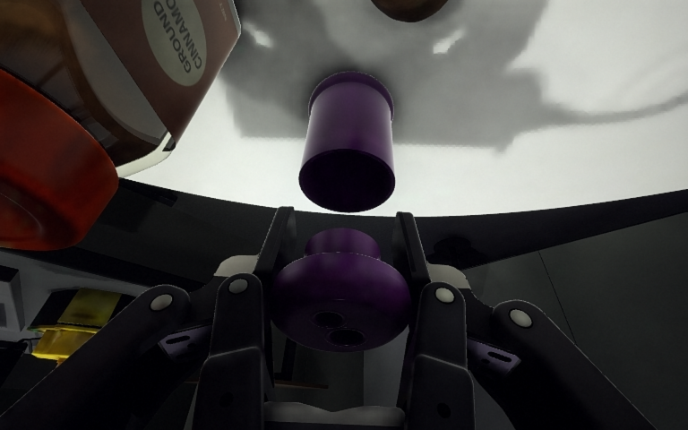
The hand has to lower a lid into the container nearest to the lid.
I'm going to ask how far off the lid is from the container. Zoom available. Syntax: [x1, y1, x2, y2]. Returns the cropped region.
[220, 100, 530, 410]
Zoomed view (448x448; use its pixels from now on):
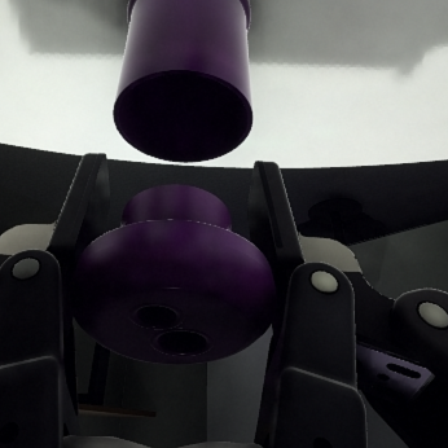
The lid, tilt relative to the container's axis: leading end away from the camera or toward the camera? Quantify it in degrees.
away, 13°
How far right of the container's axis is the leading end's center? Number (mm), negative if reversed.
-0.1
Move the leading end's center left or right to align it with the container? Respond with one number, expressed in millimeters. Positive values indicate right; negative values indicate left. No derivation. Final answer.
0.1
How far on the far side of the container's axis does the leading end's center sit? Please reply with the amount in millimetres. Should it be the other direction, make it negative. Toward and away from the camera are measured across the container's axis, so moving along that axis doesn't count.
3.5
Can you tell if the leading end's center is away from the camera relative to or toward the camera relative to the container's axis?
away
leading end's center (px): (176, 222)
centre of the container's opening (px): (182, 123)
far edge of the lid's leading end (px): (174, 254)
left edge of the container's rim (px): (118, 119)
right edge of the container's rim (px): (247, 127)
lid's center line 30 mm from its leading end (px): (171, 332)
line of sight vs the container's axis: 49°
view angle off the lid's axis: 51°
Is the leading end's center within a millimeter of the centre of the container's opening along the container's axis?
no
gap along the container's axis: 32.0 mm
